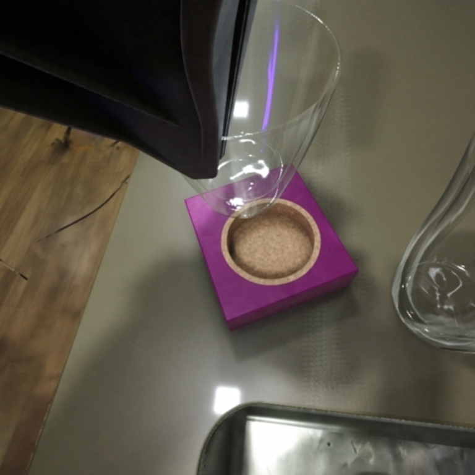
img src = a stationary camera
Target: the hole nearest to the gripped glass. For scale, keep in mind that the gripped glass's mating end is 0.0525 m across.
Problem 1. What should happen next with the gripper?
Swing the gripped glass's top 4 deg away from the camera, pivoting on its bottom. Move the gripped glass 1.43 cm right and 1.79 cm toward the camera. Then push it straight in.
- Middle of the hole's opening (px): [270, 238]
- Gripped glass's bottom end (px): [243, 184]
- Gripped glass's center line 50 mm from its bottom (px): [235, 115]
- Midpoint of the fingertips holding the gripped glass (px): [209, 165]
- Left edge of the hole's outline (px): [226, 240]
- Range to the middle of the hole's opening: 19.3 cm
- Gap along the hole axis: 3.29 cm
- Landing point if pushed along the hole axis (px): [246, 216]
